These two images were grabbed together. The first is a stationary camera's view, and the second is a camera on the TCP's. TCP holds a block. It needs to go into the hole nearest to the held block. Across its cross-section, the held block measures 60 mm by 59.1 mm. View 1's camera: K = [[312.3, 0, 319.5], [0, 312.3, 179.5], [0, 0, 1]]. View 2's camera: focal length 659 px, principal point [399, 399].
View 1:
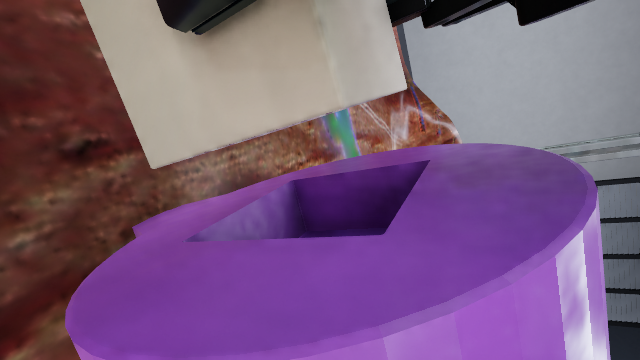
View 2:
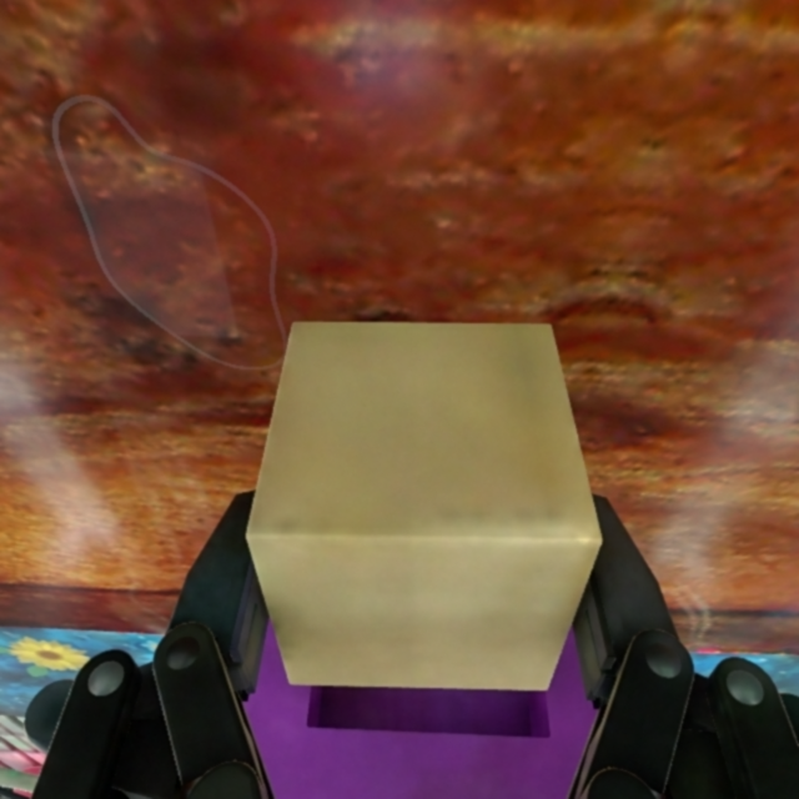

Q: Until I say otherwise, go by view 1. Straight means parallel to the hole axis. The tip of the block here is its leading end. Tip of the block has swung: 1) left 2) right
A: 2
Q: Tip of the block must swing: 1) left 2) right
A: 1
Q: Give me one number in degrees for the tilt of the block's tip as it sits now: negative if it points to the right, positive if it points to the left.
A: -3°
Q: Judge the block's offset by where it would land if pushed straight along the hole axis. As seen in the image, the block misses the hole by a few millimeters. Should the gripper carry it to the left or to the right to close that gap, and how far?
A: To the right, 2 mm
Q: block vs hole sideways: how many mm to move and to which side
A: 2 mm, right
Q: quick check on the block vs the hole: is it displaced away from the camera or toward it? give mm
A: toward the camera, 3 mm
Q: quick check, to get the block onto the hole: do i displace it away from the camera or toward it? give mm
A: away from the camera, 3 mm
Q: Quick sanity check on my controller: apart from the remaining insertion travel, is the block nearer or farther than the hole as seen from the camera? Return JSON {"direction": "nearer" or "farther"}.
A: {"direction": "nearer"}
